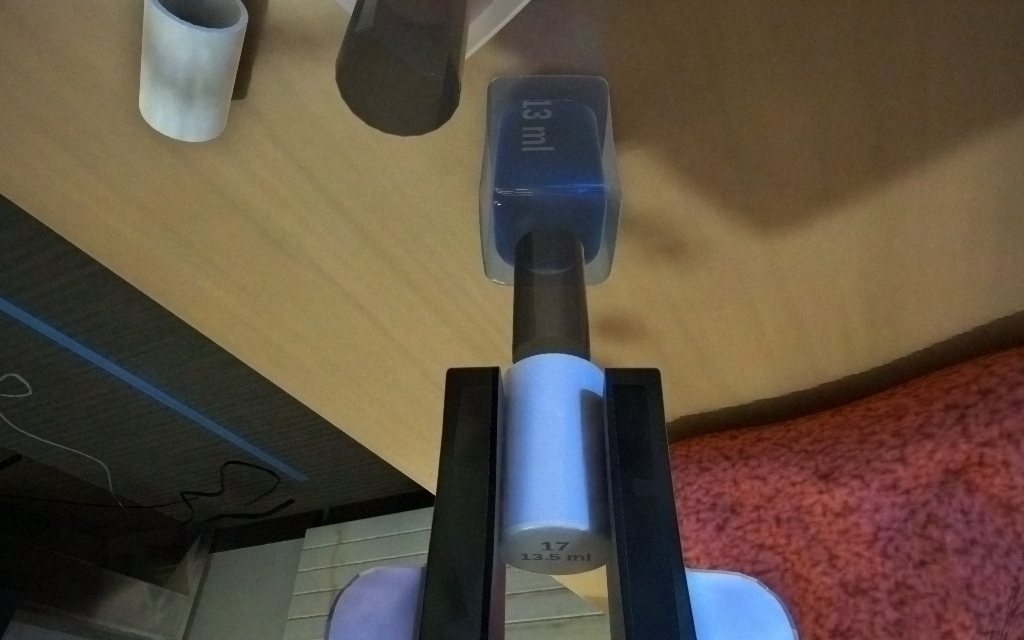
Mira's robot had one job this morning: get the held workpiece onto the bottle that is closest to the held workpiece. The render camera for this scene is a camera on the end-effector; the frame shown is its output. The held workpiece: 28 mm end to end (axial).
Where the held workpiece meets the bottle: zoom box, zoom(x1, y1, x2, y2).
zoom(360, 260, 730, 630)
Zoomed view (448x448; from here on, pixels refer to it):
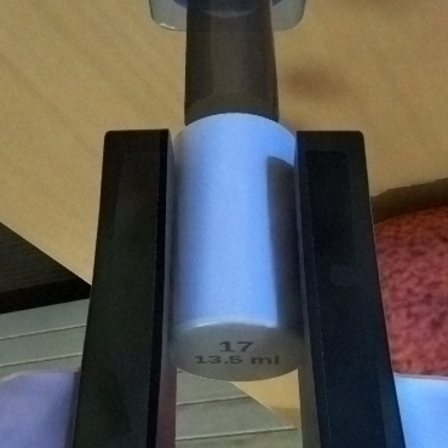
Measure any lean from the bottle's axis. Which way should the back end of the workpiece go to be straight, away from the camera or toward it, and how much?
Away from the camera, 5 degrees.
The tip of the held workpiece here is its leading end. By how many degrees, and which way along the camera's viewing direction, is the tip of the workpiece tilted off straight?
5° away from the camera
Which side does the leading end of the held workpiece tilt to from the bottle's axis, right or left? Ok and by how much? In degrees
Right, 1°
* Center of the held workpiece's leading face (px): [234, 153]
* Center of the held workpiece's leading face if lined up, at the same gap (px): [232, 154]
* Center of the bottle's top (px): [231, 120]
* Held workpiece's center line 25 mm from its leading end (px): [236, 332]
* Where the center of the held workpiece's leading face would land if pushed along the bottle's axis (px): [233, 119]
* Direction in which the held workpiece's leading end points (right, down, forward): [0.03, -0.73, 0.69]
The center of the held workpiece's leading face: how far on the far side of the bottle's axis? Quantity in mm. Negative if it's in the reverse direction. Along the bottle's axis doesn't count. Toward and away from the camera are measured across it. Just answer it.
-0.3
